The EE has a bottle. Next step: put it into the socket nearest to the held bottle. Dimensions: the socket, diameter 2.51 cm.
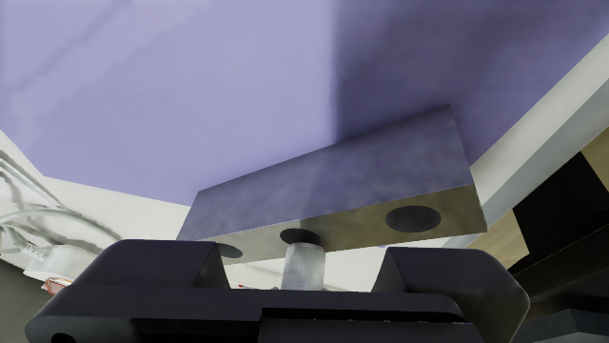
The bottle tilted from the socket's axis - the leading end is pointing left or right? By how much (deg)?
left, 1 degree
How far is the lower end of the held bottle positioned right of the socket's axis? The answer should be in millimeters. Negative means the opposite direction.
4.7
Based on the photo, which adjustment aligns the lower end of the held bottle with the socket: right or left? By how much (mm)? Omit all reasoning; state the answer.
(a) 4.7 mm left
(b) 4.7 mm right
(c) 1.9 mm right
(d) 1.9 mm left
a
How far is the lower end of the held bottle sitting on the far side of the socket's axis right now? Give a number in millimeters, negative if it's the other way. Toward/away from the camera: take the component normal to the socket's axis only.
8.1
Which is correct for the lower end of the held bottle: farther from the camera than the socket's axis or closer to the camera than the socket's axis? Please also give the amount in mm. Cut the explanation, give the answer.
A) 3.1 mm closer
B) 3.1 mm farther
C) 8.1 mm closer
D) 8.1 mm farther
D
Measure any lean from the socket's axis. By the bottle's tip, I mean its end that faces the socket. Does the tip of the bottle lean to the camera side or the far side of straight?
It leans to the camera side, by 6°.
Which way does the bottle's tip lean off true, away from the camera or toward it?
Toward
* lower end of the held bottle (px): (306, 248)
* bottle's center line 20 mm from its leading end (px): (302, 282)
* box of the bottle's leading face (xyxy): [288, 241, 325, 254]
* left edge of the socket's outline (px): (279, 235)
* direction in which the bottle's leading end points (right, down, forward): [0.13, -0.83, 0.54]
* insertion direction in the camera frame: [0.14, -0.76, 0.63]
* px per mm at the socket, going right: 1.7
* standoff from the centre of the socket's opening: 1.8 mm
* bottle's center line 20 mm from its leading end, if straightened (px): (302, 281)
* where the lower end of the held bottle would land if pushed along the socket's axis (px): (307, 245)
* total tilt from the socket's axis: 6 degrees
